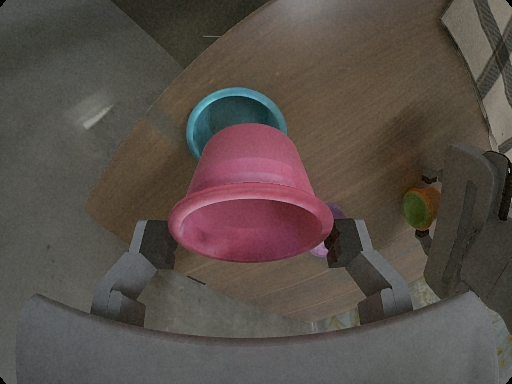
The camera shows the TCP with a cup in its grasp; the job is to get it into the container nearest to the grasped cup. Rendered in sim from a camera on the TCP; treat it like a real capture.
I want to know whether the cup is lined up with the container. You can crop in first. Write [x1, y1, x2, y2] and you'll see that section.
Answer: [140, 10, 440, 310]
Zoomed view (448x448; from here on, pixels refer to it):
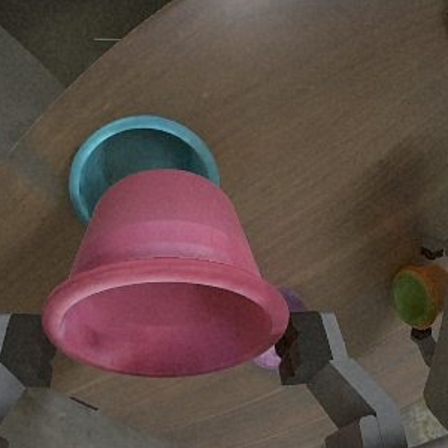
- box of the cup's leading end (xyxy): [93, 167, 234, 267]
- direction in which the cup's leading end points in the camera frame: [-0.02, -0.81, 0.59]
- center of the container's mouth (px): [143, 191]
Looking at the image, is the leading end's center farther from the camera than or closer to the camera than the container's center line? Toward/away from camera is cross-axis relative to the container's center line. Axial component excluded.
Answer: closer
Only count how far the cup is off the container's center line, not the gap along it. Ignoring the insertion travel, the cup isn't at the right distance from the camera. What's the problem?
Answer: It's too close to the camera.
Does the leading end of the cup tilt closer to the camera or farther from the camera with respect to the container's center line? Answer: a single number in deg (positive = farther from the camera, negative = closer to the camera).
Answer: -13
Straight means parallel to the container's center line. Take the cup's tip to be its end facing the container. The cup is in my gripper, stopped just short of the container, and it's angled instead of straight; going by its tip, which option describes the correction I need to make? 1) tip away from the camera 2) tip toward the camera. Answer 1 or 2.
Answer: 1
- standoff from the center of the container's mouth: 0.0423 m
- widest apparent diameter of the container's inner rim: 130 px
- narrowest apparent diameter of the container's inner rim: 116 px
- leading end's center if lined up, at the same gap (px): [139, 241]
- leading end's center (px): [164, 225]
